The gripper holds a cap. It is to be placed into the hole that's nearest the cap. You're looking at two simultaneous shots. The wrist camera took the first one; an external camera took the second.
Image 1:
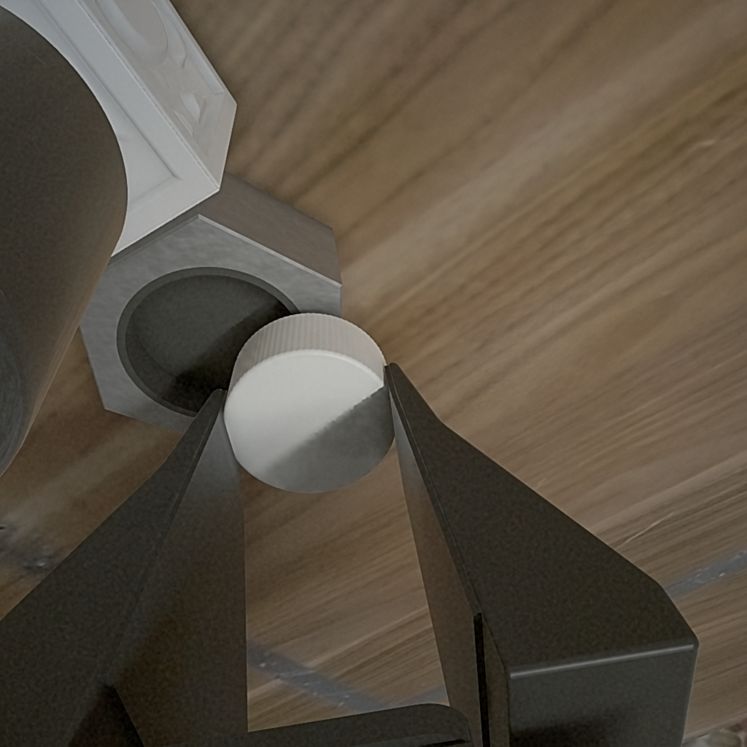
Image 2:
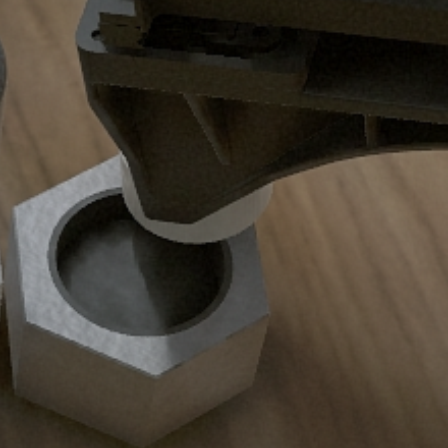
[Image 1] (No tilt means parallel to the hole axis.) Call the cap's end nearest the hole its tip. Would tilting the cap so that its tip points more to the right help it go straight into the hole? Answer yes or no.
no

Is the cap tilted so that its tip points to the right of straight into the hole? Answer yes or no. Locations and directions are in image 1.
yes

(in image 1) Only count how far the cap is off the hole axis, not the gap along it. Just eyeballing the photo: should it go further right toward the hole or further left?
It should go further left.

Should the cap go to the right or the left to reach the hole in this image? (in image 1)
The left

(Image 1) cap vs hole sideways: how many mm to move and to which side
22.6 mm, left

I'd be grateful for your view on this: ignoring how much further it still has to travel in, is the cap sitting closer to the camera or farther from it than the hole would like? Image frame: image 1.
farther

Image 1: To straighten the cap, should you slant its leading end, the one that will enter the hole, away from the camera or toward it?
toward
